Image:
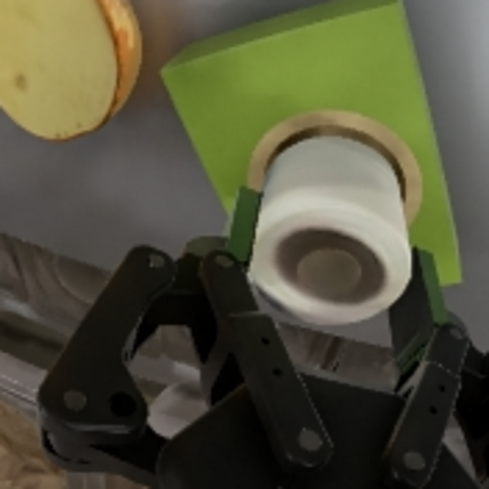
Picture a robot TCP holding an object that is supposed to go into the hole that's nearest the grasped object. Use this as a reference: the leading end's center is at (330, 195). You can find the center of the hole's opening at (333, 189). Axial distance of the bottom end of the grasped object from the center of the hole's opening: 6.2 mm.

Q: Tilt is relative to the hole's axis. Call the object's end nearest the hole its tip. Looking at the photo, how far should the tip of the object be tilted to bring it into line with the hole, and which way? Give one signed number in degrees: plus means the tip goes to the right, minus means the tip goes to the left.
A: 6°
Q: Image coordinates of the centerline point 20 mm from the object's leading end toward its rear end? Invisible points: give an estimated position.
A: (329, 225)
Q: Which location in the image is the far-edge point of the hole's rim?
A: (322, 242)
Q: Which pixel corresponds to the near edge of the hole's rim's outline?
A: (346, 126)
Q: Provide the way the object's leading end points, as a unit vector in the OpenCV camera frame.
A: [-0.01, -0.57, 0.82]
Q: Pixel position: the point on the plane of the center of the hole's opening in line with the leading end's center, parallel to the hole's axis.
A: (332, 187)
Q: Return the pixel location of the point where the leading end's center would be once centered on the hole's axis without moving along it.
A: (332, 198)
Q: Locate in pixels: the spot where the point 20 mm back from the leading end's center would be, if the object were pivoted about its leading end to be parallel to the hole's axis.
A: (324, 225)
